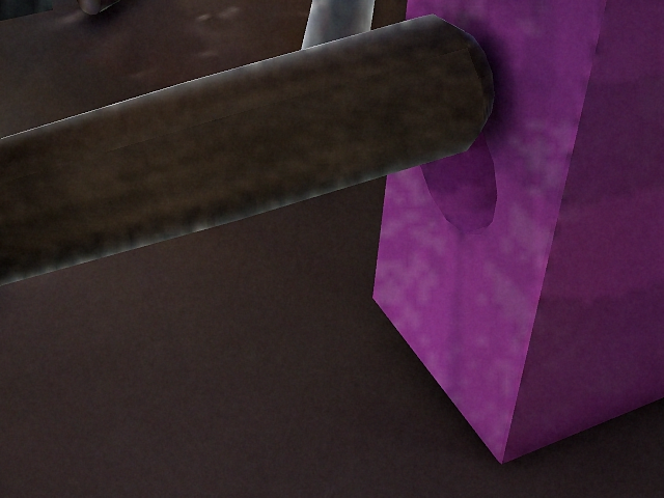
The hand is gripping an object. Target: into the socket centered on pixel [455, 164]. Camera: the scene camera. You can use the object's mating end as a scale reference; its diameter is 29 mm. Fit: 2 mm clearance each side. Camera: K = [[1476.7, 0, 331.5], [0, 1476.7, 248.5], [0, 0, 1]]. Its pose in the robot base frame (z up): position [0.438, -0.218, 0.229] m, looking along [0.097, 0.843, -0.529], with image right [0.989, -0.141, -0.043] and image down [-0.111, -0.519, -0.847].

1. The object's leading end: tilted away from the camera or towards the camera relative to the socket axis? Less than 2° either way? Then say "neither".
neither
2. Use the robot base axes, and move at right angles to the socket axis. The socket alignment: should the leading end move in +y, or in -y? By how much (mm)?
+y, 9 mm
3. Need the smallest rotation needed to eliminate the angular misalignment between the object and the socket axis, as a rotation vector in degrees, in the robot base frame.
[0, 0, -1]
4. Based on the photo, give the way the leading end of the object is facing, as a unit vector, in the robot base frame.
[0.93, 0.36, 0.00]
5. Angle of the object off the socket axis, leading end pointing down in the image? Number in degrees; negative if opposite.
0
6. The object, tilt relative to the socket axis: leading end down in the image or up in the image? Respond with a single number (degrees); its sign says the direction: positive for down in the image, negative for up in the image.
0
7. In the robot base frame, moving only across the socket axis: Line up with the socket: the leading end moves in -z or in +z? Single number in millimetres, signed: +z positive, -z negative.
-26
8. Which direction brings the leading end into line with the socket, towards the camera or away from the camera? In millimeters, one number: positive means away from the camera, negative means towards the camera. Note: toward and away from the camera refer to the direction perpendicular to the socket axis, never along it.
+22
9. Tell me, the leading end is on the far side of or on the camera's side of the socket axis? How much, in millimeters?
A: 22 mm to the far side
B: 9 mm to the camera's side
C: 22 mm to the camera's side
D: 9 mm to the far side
C
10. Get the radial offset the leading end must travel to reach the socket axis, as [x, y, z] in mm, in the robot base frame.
[-3.5, 9.4, -26.0]
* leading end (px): [466, 76]
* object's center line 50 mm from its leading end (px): [248, 140]
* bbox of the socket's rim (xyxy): [416, 92, 497, 234]
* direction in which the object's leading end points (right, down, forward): [0.87, -0.29, 0.40]
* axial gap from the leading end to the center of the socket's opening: 4 mm
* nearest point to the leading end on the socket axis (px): [440, 168]
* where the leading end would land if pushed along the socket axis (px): [481, 72]
